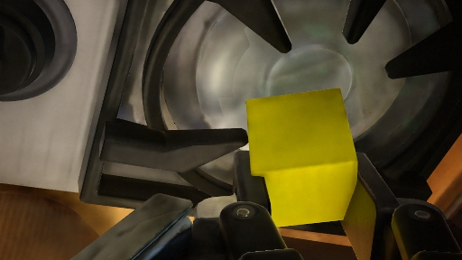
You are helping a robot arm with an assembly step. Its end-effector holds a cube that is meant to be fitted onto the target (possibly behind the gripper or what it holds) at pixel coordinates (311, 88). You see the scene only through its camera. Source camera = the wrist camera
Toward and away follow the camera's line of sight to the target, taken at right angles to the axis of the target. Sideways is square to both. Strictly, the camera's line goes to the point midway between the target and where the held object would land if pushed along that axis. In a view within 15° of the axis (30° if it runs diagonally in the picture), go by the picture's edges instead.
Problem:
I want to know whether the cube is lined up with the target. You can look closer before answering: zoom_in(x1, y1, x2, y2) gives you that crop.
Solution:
zoom_in(140, 0, 400, 260)
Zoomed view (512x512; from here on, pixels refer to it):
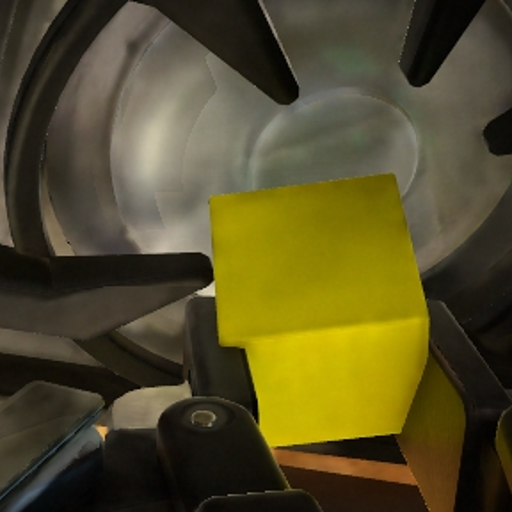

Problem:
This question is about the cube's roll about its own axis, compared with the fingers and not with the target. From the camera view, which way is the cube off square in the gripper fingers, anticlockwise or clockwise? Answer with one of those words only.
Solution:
anticlockwise

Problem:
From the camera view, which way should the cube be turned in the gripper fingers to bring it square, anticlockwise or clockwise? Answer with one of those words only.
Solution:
clockwise

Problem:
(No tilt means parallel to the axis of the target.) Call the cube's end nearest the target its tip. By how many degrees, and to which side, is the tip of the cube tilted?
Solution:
10° to the right

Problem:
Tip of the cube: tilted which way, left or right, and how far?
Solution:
10° to the right

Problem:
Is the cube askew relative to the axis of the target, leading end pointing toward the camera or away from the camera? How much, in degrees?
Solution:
6° toward

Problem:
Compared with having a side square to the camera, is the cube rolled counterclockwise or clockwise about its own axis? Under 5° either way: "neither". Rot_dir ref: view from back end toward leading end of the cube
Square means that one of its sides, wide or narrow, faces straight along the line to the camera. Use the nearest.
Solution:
neither
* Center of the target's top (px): (337, 174)
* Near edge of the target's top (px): (311, 111)
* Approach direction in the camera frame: [-0.15, -0.62, 0.77]
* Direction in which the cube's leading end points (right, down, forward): [-0.03, -0.75, 0.66]
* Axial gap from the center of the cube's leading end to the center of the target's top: 1.60 cm
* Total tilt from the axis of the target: 12°
